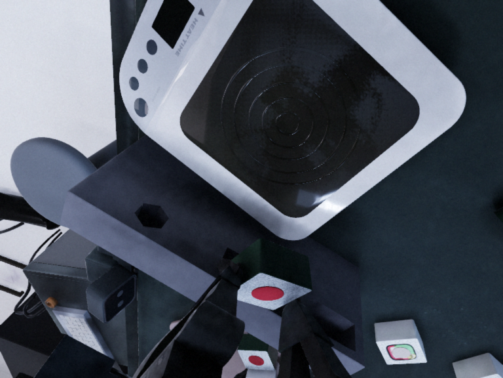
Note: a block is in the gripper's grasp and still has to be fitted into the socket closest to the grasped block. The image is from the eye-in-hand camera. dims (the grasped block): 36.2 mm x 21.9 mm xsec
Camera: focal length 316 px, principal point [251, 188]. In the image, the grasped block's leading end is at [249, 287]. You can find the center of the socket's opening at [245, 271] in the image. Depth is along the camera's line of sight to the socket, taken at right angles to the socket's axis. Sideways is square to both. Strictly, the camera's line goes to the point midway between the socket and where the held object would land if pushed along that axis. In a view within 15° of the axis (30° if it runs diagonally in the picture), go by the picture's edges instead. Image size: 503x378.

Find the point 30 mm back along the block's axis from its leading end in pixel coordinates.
[279, 268]
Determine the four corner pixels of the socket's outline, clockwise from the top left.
[227, 246], [271, 273], [264, 298], [217, 270]
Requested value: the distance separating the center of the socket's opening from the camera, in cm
22.5 cm
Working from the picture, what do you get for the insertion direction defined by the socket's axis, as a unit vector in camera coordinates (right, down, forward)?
[-0.48, 0.68, 0.56]
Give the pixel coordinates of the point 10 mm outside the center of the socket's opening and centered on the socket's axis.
[252, 263]
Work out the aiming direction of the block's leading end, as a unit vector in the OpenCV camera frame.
[-0.56, 0.54, 0.62]
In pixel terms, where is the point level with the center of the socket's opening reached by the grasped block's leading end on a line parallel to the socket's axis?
[241, 295]
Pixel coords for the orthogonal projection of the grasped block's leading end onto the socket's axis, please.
[253, 263]
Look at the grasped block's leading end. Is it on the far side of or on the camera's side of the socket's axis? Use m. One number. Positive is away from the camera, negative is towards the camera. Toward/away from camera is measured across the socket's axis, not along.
-0.0170
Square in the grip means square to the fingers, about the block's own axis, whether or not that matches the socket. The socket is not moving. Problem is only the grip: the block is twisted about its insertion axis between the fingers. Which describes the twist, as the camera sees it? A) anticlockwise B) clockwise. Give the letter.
A
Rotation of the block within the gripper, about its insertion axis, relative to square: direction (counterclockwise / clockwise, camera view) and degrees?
counterclockwise, 16°
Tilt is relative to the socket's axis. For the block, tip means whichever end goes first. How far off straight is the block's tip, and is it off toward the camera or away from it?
3°, away from the camera
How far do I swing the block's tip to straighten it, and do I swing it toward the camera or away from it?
3°, toward the camera
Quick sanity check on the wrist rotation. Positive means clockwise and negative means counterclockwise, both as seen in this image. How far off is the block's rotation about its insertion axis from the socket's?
-19°
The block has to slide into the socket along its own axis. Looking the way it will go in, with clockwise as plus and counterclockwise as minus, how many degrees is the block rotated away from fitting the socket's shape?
-19°
